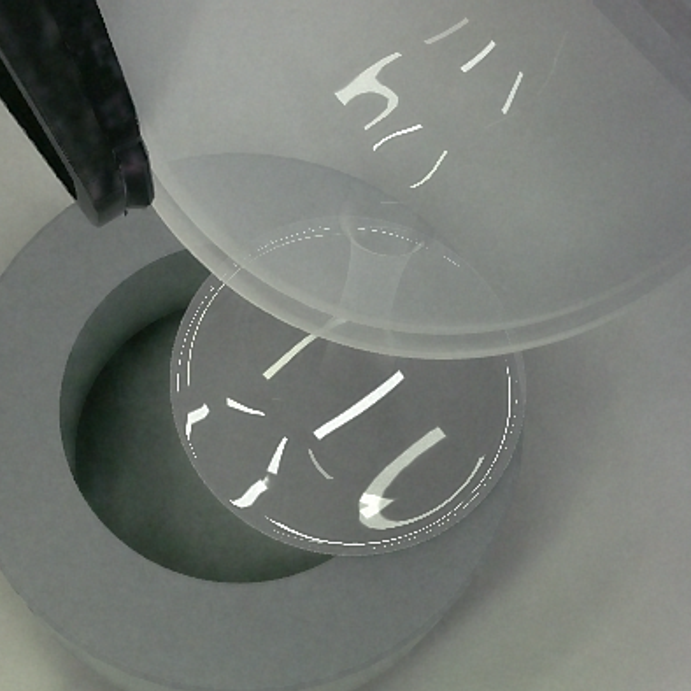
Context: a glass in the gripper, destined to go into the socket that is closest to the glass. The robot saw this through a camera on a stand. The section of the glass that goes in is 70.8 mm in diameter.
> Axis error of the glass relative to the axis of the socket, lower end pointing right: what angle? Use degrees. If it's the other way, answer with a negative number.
+0.4
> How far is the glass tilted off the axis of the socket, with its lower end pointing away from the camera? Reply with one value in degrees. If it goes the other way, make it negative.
+0.5
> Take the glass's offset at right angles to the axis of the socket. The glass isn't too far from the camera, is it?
Yes, it is.
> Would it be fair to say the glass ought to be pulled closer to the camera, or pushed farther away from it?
pulled
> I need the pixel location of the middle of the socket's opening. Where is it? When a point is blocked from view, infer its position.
(237, 405)
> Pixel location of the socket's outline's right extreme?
(416, 432)
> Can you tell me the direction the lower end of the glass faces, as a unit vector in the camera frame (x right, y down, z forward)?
[0.04, 0.33, 0.94]
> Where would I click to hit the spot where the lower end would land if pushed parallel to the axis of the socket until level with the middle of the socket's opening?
(345, 385)
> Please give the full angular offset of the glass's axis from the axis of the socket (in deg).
0.6°
